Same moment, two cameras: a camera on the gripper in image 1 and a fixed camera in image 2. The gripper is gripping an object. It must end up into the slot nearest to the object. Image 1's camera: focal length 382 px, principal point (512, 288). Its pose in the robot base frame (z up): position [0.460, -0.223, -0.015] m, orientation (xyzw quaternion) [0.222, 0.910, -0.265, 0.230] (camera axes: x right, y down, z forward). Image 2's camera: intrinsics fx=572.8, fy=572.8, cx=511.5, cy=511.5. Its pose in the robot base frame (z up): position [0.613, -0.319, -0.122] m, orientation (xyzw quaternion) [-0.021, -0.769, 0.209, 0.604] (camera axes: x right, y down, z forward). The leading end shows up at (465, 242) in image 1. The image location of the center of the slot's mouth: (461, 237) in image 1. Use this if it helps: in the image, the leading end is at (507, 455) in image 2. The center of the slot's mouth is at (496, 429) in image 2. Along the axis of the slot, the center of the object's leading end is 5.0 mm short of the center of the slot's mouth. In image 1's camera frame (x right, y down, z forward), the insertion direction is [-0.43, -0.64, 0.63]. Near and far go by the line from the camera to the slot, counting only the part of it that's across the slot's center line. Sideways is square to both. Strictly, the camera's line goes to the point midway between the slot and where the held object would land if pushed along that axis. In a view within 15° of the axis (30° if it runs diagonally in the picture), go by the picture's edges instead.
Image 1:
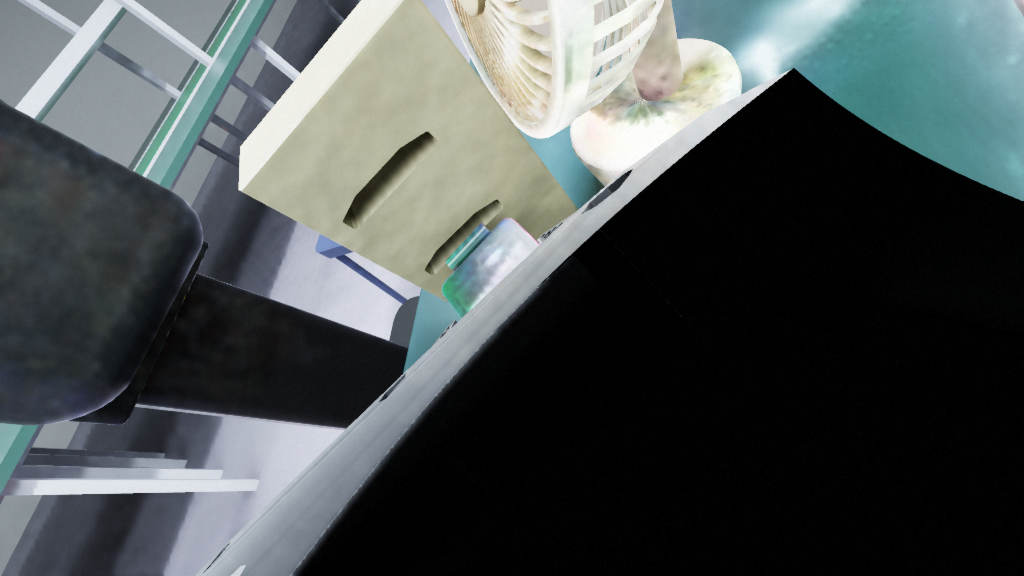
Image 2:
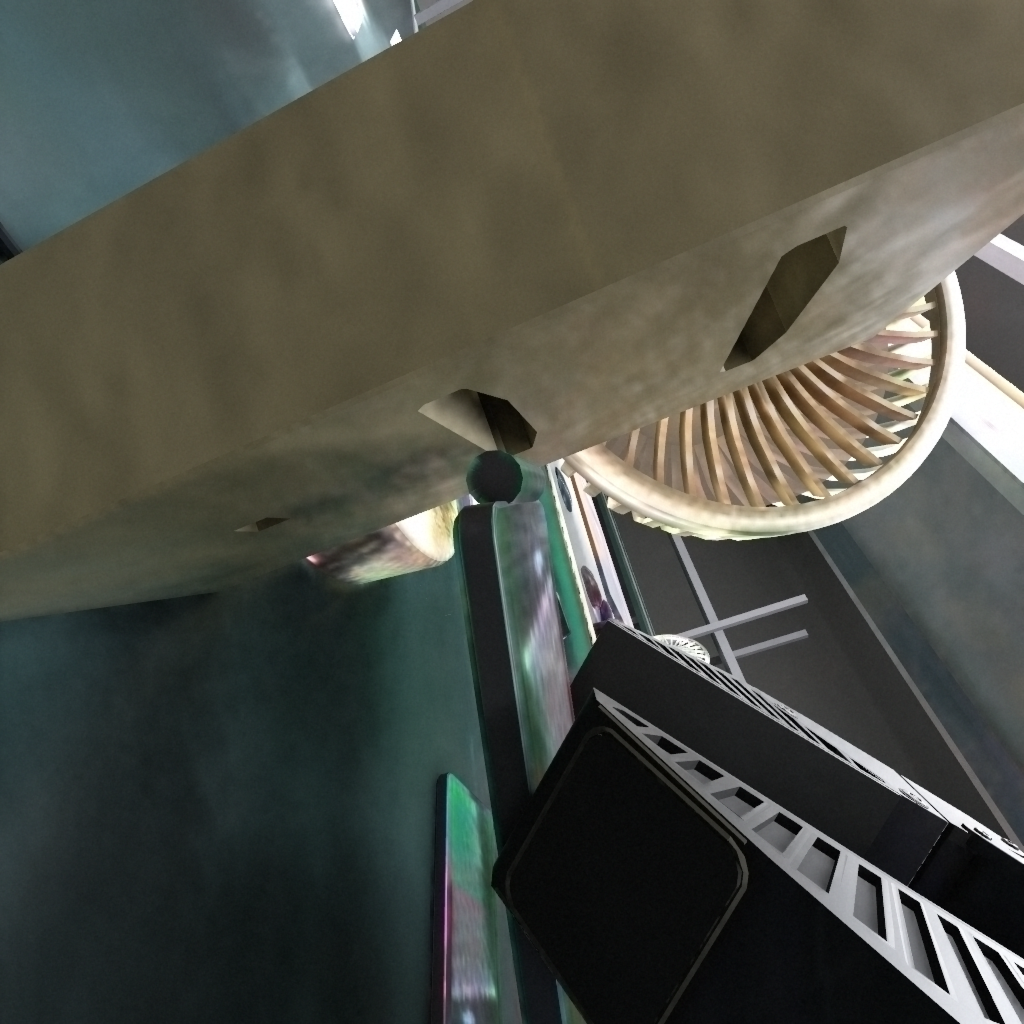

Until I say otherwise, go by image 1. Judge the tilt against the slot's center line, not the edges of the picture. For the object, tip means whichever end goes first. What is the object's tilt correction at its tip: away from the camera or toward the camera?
The tip needs 10.7° away from the camera.
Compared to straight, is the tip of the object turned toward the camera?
Yes
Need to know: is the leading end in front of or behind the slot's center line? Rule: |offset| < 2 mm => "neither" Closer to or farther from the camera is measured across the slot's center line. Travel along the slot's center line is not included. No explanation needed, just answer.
neither
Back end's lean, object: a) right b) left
a
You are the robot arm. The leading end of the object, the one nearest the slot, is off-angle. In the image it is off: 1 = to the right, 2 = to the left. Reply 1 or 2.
2
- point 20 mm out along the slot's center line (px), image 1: (476, 261)
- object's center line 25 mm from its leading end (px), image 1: (493, 275)
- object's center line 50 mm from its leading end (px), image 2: (548, 742)
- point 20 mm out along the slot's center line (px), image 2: (535, 538)
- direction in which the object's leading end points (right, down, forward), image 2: [-0.14, -0.99, 0.00]
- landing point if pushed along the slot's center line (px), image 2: (497, 429)
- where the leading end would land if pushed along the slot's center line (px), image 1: (461, 237)
